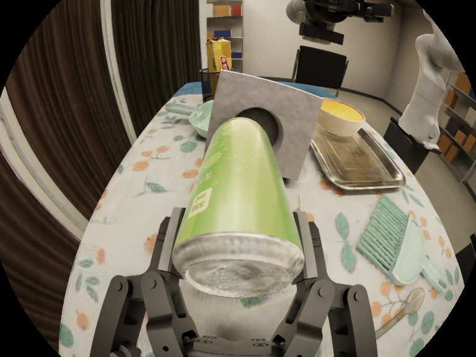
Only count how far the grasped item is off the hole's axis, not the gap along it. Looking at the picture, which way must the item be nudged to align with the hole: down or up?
Up
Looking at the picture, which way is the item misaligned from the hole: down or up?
Down
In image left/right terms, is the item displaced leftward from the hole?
Yes
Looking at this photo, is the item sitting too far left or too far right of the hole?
It's sitting too far left.
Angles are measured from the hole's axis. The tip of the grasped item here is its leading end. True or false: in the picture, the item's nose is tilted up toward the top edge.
True
